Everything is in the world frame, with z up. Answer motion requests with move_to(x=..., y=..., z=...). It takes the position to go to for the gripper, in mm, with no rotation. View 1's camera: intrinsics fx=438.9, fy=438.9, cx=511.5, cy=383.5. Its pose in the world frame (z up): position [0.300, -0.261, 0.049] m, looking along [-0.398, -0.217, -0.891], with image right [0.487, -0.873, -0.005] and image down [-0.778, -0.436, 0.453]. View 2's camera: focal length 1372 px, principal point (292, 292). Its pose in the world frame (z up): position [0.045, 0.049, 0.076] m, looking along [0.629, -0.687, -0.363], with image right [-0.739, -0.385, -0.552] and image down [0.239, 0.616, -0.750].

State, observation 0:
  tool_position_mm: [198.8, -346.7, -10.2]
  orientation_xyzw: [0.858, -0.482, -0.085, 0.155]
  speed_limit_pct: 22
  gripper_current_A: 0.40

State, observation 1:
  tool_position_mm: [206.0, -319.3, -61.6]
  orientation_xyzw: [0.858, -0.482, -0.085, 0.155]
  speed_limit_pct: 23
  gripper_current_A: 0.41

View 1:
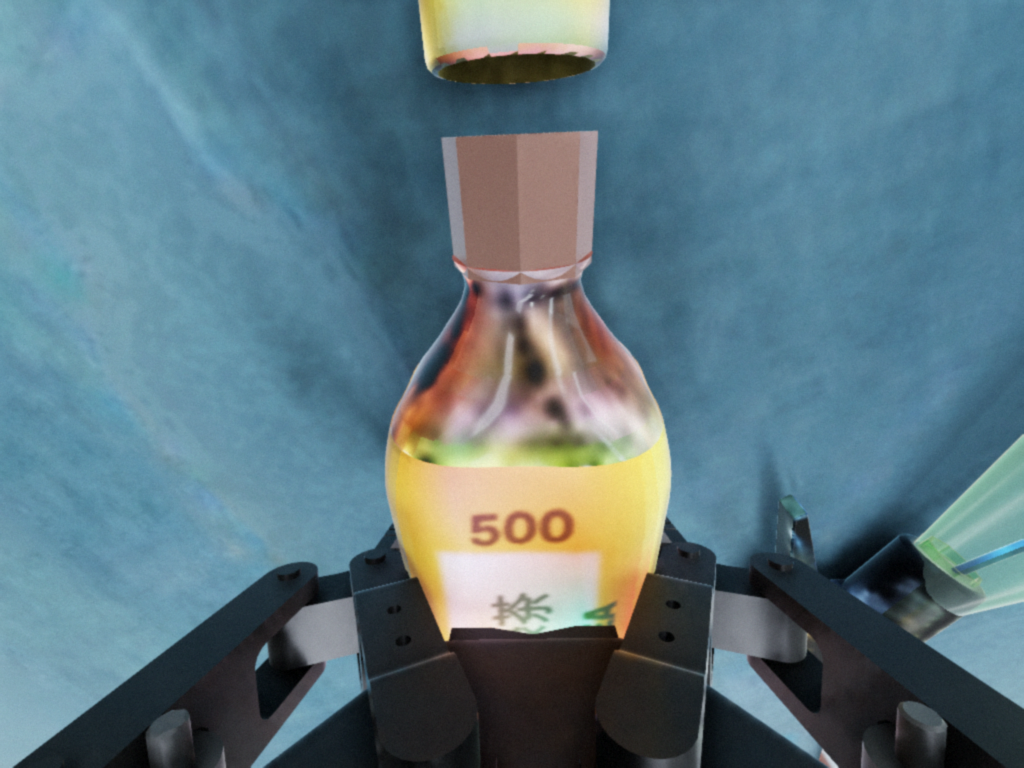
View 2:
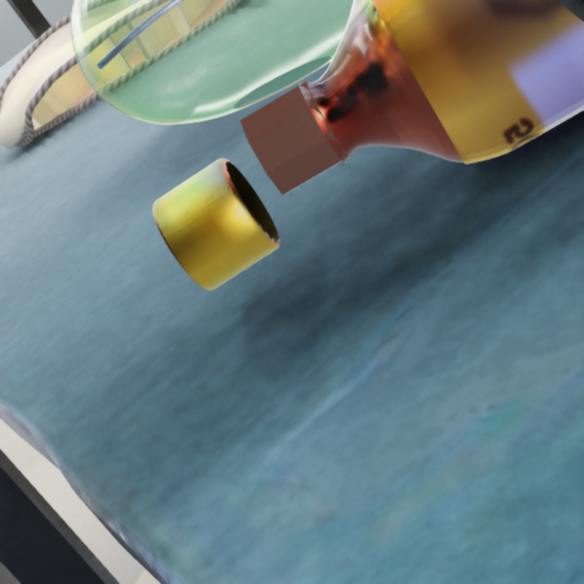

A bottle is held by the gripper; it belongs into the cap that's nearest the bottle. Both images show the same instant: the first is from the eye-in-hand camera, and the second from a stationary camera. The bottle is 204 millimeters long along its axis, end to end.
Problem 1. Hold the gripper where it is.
move_to(x=206.0, y=-319.3, z=-61.6)
